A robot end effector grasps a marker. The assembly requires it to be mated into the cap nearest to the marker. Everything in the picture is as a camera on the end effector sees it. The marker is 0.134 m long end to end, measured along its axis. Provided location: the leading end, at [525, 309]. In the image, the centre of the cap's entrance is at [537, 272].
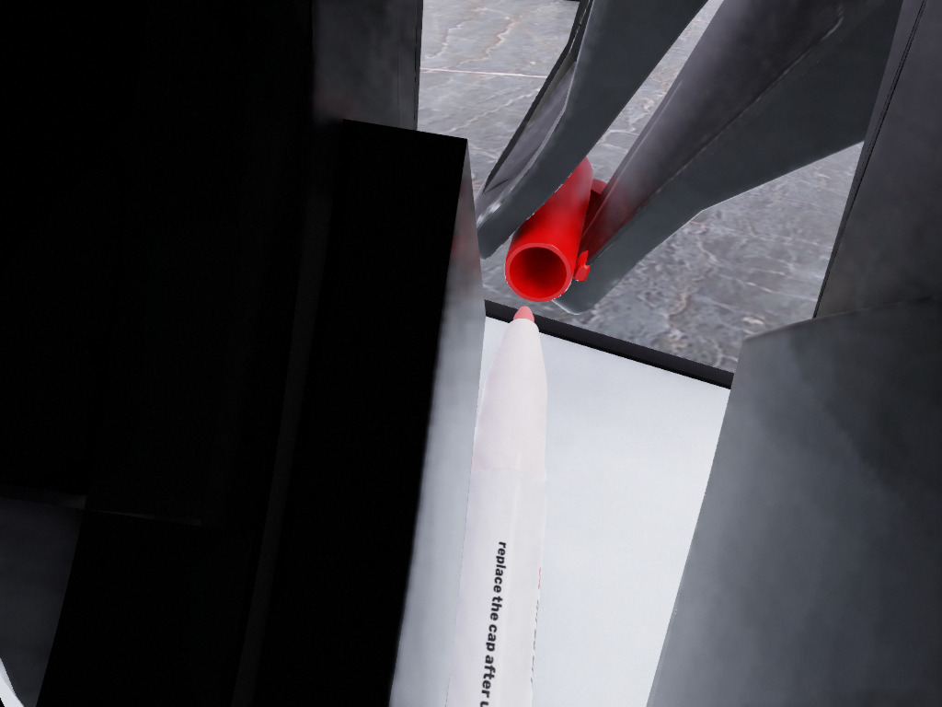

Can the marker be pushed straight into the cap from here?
Not yet. Swing the marker's back end 5° left and 10° towards the camera, pivoting on its leading end. Move the marker 2 mm away from the camera. Then slide it straight in.

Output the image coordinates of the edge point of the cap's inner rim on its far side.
[531, 297]

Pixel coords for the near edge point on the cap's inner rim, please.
[544, 247]

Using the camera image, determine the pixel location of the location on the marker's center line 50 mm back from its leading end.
[488, 628]

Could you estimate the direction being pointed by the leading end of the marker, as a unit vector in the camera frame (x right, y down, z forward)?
[0.12, -0.69, 0.72]

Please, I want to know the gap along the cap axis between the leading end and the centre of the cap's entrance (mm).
14 mm

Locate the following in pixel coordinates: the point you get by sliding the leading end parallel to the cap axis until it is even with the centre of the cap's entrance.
[537, 262]

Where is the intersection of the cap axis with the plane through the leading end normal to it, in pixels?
[525, 320]
